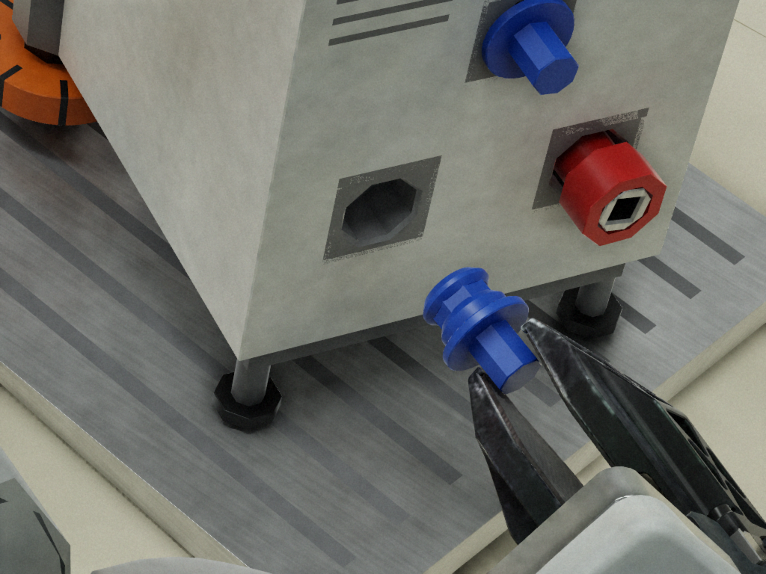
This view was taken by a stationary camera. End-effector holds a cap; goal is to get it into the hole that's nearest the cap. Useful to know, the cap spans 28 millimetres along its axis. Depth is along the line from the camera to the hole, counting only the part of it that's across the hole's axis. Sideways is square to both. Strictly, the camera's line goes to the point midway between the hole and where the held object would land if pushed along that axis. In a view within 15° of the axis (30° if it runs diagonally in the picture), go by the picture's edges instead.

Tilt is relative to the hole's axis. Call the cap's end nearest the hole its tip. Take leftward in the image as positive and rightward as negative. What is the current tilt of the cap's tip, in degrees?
5.2°
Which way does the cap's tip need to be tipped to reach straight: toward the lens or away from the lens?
Away from the lens, by 12.3°.
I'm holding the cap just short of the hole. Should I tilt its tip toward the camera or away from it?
Away from the camera.
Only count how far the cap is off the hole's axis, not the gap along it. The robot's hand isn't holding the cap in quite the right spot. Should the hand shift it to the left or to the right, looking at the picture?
It should shift it to the left.
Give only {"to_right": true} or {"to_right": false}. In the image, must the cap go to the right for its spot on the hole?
{"to_right": false}
